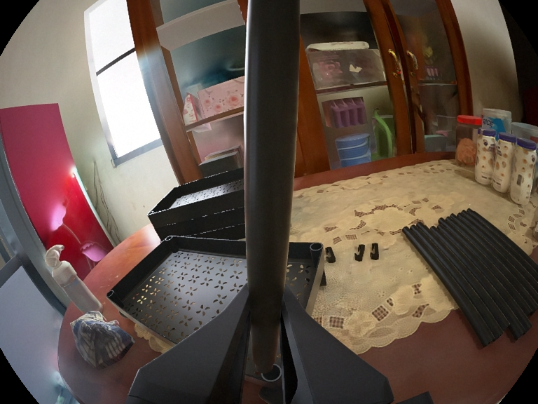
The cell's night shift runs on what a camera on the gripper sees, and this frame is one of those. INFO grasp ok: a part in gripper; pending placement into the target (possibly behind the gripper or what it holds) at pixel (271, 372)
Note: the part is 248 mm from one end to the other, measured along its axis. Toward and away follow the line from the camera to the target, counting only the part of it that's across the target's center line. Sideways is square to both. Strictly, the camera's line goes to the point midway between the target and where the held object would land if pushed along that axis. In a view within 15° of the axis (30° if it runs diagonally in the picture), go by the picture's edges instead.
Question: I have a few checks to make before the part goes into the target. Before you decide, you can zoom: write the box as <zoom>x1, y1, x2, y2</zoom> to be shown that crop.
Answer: <zoom>210, 300, 310, 400</zoom>
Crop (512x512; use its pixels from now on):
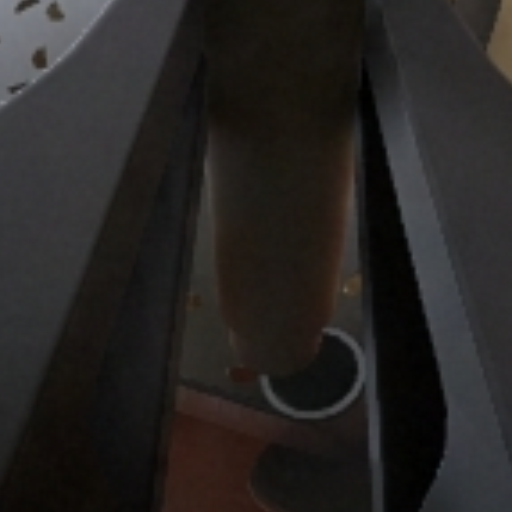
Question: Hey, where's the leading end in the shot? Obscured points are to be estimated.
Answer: [275, 340]
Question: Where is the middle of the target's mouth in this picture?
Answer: [313, 371]
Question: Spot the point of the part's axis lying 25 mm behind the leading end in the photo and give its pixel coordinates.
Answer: [277, 275]
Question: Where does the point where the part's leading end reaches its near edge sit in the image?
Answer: [300, 372]
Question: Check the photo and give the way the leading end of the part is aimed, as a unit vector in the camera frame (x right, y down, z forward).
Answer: [-0.03, 0.92, 0.39]
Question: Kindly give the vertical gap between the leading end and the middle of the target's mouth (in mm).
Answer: 11.2
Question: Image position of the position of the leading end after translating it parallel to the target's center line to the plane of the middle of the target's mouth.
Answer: [293, 362]
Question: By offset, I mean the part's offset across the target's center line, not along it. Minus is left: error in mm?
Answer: -1.5 mm
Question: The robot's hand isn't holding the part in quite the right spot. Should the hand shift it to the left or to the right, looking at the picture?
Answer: It should shift it to the right.
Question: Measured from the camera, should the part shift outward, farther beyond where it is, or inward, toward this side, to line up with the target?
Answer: Inward
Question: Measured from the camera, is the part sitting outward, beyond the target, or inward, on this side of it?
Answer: Outward
